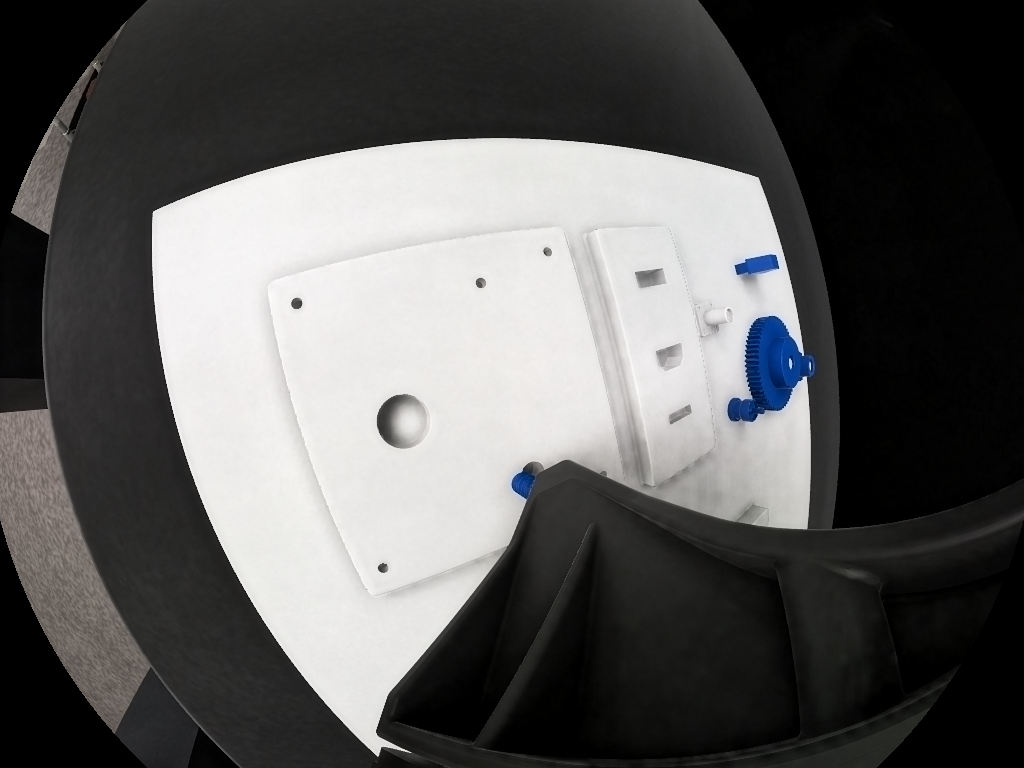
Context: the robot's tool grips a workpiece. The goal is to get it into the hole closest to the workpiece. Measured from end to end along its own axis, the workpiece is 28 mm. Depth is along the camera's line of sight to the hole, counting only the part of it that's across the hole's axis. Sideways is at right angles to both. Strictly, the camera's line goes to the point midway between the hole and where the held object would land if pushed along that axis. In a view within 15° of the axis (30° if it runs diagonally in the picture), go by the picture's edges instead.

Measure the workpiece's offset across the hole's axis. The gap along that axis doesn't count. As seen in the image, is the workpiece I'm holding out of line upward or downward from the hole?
downward
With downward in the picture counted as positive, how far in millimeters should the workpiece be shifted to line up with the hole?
-4.7 mm
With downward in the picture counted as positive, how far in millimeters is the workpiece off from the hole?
+4.7 mm
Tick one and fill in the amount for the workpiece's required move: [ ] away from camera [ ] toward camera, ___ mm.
Away from camera, 3.8 mm
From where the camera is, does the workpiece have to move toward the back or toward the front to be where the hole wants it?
back
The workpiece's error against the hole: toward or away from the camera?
Toward
